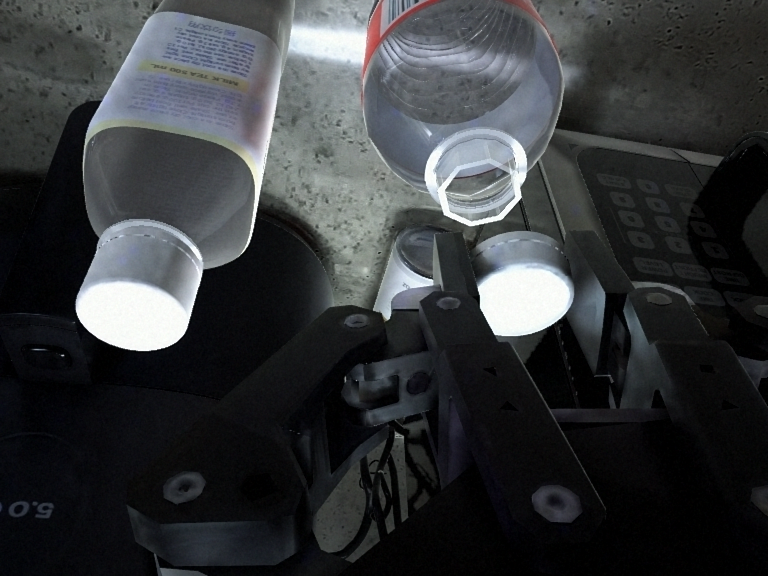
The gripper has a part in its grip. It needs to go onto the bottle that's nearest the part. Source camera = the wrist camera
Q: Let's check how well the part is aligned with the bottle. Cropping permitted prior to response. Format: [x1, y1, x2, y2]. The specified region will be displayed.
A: [390, 100, 660, 370]
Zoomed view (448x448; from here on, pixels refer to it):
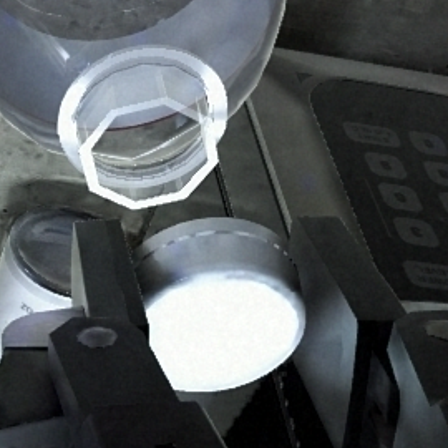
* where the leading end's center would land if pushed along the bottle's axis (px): (184, 200)
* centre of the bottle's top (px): (150, 156)
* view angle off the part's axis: 46°
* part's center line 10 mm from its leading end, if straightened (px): (214, 330)
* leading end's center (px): (203, 283)

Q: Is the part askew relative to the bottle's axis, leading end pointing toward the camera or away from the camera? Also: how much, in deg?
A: 0°
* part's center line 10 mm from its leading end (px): (214, 329)

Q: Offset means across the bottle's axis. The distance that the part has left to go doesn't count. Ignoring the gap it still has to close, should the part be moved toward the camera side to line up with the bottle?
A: Yes

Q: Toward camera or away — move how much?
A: 11.1 mm toward the camera.

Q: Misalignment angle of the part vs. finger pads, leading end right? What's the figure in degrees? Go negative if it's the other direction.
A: -1
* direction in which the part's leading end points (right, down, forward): [-0.01, -0.72, 0.70]

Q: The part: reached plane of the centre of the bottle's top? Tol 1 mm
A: no
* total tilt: 1°
